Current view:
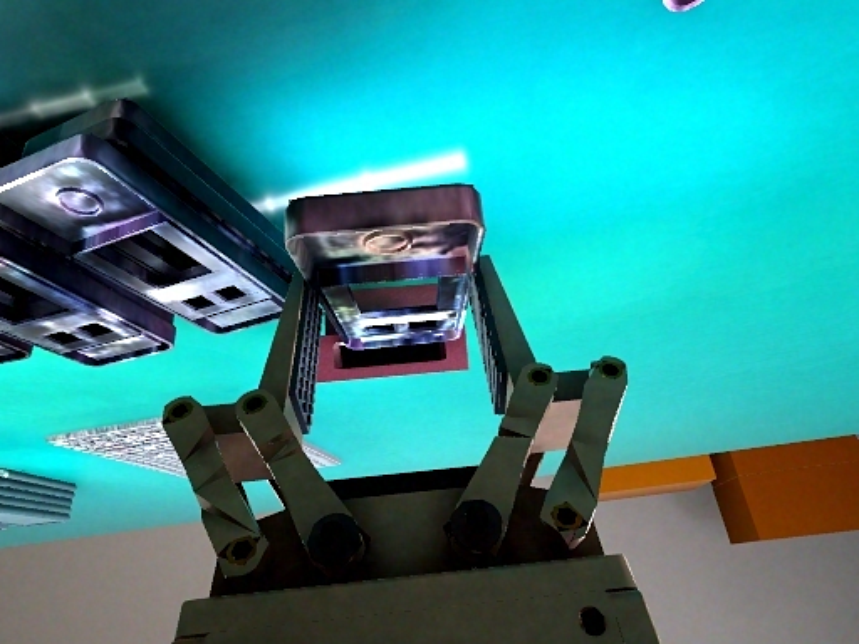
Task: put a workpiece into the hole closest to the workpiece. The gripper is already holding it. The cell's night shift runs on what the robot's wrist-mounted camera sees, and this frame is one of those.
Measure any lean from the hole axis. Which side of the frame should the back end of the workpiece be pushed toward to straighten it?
Right
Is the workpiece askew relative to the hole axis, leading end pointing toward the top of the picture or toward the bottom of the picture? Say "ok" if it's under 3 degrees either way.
down
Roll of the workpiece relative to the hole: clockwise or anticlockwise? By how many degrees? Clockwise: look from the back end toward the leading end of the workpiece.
0 degrees
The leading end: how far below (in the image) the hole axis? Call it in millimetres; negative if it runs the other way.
-9
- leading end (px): (403, 333)
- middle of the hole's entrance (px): (389, 351)
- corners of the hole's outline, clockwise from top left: (332, 343), (444, 334), (446, 359), (334, 369)
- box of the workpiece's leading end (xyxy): [353, 318, 453, 349]
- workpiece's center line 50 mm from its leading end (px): (398, 302)
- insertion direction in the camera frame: [-0.06, 0.08, 1.00]
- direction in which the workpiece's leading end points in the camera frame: [-0.01, 0.28, 0.96]
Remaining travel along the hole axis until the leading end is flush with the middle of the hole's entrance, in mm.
Can't tell exactly when looking along the axis: probably 0 to 17 mm. A look from the side would help.
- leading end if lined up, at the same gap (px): (389, 351)
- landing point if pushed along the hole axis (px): (403, 334)
